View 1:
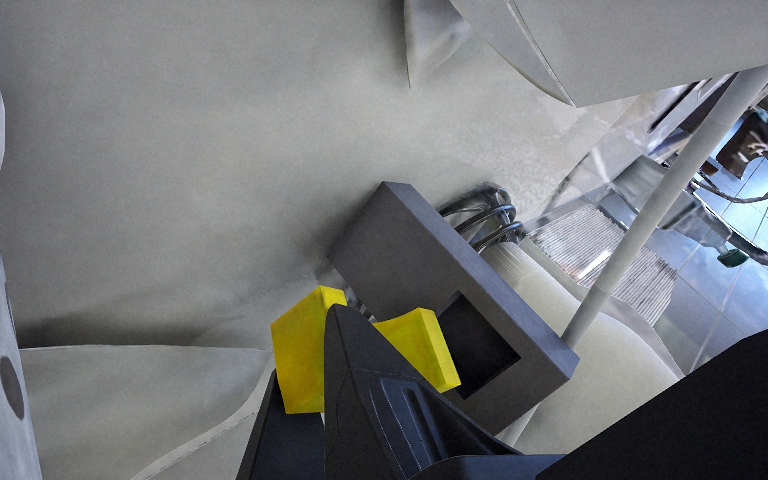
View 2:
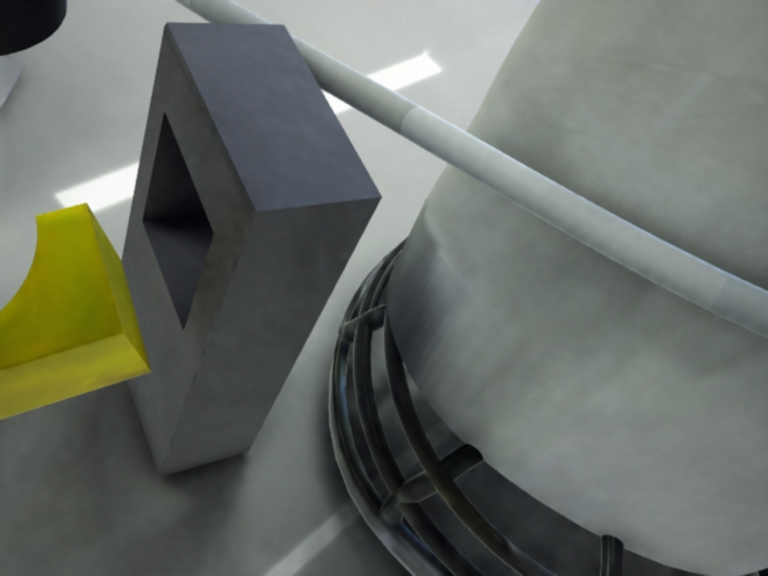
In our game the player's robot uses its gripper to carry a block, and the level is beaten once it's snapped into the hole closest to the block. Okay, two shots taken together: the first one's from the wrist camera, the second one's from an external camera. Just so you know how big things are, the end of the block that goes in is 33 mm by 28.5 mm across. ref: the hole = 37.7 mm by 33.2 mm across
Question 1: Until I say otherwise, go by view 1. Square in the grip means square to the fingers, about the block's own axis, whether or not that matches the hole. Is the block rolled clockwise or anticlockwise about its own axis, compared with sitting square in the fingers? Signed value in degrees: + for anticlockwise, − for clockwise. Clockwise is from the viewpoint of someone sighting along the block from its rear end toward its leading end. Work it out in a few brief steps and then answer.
Across its leading end, its midline runs from (409,324) to (434,398)
Square in the fingers, that would run from (404,328) to (439,394)
So it's rolled about 10° clockwise
So: -10

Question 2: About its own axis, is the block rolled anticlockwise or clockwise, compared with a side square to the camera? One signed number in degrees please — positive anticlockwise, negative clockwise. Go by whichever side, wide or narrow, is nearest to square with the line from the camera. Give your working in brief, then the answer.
Across its leading end, its midline runs from (409,324) to (434,398)
Square to the camera, that would run from (423,320) to (418,401)
So it's rolled about 28° anticlockwise
So: 28

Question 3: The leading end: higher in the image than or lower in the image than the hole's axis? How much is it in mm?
4.2 mm lower

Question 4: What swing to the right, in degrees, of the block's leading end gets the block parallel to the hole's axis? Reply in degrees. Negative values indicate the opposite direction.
-12

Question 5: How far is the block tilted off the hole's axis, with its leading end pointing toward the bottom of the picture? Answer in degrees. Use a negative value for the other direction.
17

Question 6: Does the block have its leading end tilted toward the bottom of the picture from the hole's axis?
yes

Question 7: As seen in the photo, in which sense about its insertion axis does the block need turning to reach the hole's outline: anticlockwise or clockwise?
anticlockwise
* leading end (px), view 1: (421,359)
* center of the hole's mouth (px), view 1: (462,345)
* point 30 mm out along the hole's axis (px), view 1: (430,367)
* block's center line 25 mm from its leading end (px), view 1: (380,356)
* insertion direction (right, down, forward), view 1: [0.54, -0.06, 0.84]
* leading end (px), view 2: (122,292)
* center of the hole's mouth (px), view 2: (174,225)
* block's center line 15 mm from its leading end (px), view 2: (51,313)
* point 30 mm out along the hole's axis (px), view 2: (31,242)
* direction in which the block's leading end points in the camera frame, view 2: [0.94, -0.29, 0.20]
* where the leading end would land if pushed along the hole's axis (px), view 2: (185,282)
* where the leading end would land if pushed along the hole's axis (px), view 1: (435,350)
